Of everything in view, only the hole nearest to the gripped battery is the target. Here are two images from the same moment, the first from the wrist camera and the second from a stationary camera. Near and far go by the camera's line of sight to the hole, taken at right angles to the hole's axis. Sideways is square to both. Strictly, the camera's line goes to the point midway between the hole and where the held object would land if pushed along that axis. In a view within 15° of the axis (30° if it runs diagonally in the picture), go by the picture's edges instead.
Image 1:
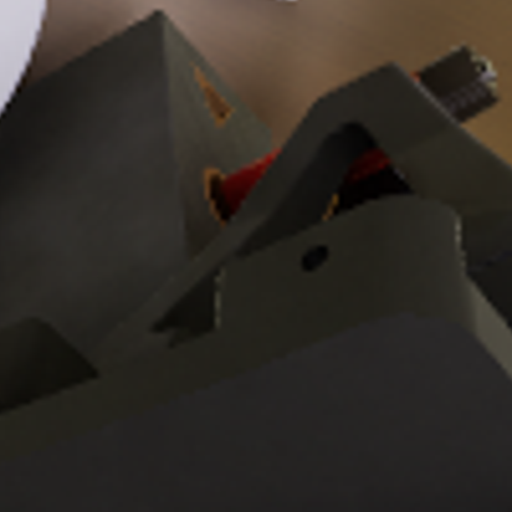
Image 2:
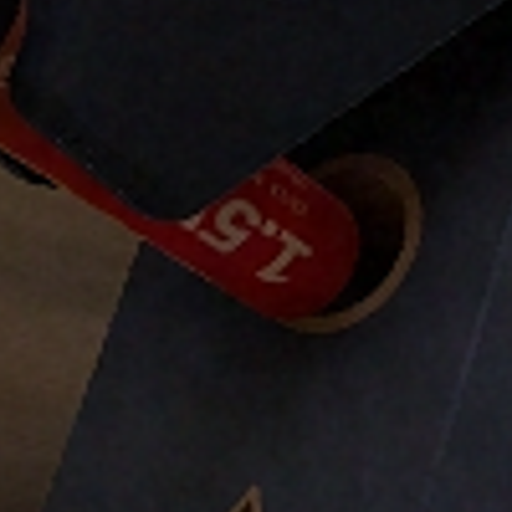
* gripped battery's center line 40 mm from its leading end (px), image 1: (465, 82)

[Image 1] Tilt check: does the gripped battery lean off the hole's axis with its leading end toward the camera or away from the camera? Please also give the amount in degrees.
away, 0.6°
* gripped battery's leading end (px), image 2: (305, 260)
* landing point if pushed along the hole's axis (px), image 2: (308, 263)
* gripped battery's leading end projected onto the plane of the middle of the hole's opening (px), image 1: (236, 208)
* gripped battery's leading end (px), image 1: (239, 207)
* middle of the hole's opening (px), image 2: (337, 241)
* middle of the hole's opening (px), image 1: (230, 210)
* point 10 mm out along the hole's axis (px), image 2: (254, 182)

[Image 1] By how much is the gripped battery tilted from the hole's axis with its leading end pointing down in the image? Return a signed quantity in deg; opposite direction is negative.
-0.1
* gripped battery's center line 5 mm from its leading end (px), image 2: (264, 232)

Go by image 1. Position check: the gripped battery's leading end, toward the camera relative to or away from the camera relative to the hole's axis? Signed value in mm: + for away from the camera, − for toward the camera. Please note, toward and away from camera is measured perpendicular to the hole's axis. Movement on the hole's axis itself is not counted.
2.8

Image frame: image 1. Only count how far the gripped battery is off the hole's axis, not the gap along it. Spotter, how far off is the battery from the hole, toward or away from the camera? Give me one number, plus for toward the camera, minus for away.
-2.8 mm
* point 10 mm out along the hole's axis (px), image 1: (286, 179)

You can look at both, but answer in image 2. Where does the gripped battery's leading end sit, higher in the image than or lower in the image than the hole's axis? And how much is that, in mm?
lower, 2.5 mm

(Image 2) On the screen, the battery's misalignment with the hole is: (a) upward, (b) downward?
(b) downward

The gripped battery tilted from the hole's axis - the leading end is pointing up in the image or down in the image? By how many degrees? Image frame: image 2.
down, 0.6°

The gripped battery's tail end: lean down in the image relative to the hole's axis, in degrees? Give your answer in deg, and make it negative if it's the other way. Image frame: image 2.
-0.6
